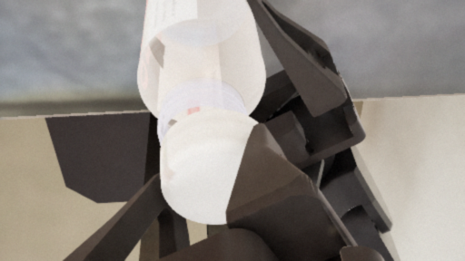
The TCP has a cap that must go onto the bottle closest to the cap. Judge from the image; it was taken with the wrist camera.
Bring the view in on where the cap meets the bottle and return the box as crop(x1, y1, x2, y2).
crop(130, 10, 330, 210)
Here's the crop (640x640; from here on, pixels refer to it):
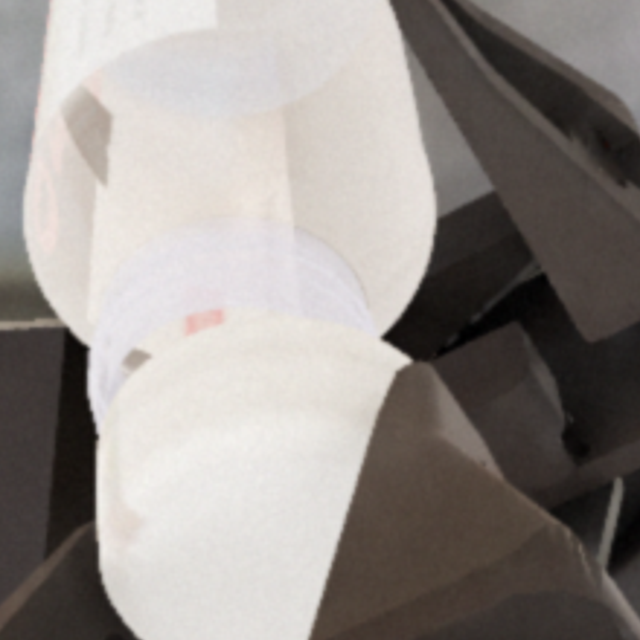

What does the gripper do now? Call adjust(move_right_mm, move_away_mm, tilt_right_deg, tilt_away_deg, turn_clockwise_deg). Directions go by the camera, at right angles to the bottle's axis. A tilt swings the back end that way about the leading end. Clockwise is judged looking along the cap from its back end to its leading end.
adjust(-4.4, 0.1, 0, 1, 0)
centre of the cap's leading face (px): [276, 451]
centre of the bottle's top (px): [238, 415]
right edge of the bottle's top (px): [381, 407]
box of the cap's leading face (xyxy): [98, 310, 451, 576]
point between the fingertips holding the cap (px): [276, 484]
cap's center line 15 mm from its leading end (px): [281, 539]
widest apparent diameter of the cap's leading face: 354 px
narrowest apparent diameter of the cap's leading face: 264 px
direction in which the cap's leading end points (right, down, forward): [-0.06, -0.62, 0.78]
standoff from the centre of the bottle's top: 7.3 mm
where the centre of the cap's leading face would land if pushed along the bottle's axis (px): [273, 412]
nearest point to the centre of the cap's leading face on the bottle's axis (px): [239, 454]
